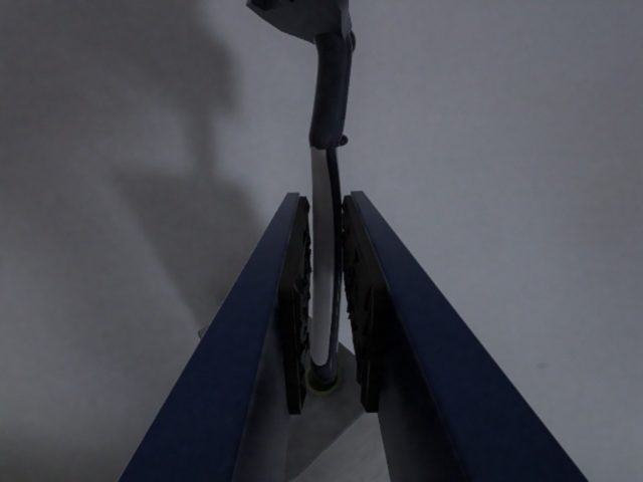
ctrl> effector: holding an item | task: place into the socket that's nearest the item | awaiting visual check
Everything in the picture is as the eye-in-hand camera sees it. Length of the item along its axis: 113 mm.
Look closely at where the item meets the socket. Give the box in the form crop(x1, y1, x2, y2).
crop(240, 290, 390, 440)
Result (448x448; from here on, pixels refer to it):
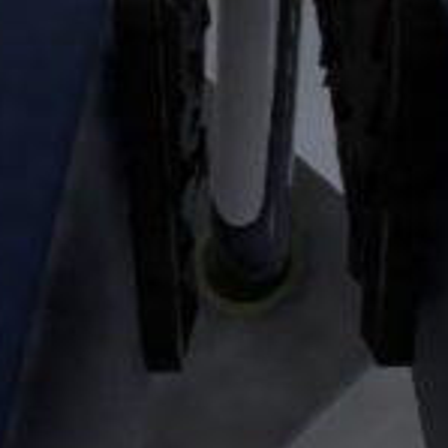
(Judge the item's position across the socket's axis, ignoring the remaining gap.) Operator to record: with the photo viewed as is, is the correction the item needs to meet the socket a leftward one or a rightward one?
Leftward
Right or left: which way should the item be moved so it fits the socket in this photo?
left
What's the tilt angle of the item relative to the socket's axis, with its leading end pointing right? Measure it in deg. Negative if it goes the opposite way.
-15
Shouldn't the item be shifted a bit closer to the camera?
No
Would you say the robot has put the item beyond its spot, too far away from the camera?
No
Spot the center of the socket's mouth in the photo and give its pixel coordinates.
[246, 257]
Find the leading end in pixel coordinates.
[251, 254]
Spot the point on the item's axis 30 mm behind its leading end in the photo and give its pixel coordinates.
[253, 54]
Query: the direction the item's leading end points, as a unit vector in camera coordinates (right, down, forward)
[0.00, 0.91, 0.41]
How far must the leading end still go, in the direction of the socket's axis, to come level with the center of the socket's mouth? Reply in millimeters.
4 mm
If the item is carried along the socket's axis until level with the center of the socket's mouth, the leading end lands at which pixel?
[259, 273]
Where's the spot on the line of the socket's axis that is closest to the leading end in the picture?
[239, 239]
